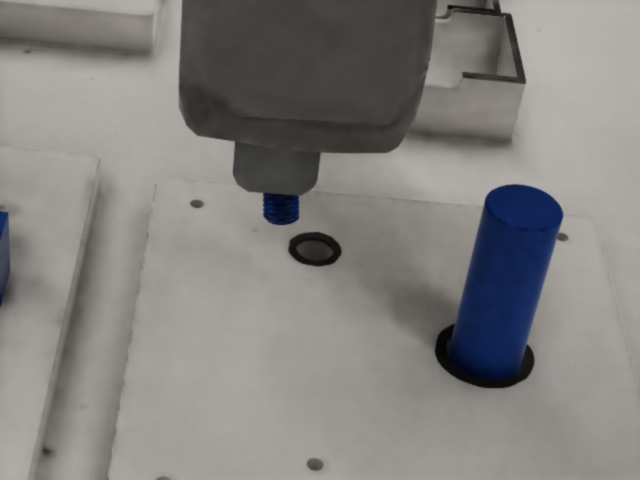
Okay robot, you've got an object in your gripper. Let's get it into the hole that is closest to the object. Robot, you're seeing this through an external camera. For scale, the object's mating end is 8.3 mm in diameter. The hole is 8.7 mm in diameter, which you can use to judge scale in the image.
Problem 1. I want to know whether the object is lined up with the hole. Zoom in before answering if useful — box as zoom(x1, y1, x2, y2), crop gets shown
zoom(190, 180, 370, 360)
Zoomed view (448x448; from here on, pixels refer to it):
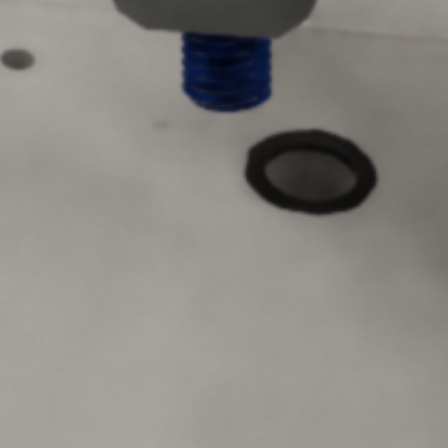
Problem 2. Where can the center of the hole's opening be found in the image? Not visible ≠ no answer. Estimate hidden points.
(311, 171)
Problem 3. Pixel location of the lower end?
(227, 91)
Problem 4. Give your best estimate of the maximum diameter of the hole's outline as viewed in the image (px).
93
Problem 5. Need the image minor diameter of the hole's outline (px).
56
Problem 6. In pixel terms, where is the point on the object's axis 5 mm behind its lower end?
(225, 44)
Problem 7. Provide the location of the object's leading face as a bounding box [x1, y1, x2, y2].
[182, 70, 271, 113]
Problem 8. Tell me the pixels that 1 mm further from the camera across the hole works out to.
6.5
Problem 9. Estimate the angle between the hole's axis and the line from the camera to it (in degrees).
52
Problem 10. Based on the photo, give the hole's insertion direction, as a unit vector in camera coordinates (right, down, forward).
[-0.11, 0.79, 0.61]
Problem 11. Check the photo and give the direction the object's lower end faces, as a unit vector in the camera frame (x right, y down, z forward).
[0.01, 0.87, 0.50]
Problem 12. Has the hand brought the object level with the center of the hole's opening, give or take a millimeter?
No
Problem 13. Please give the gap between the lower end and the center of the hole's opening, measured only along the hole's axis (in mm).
10.1
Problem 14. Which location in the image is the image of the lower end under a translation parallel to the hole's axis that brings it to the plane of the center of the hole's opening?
(217, 176)
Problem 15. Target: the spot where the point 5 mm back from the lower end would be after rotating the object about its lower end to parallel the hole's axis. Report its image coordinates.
(232, 48)
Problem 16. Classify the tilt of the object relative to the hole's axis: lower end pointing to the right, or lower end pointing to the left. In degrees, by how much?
7° right
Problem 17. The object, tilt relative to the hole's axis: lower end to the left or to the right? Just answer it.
Right
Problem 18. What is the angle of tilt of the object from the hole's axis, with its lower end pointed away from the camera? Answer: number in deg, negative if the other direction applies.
-7
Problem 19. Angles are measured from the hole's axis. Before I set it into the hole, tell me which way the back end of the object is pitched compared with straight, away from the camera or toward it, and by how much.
Away from the camera by 7°
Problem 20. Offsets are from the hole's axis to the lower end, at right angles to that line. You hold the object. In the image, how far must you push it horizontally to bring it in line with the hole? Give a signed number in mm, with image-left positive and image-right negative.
-8.8 mm
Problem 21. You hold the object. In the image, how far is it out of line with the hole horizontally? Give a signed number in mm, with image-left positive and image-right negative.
+8.8 mm
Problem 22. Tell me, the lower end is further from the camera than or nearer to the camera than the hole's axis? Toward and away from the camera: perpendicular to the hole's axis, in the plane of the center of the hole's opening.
Nearer
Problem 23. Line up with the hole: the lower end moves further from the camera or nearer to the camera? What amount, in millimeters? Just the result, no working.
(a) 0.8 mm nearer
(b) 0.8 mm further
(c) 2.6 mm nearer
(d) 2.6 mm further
d
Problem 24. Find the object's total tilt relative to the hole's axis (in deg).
11
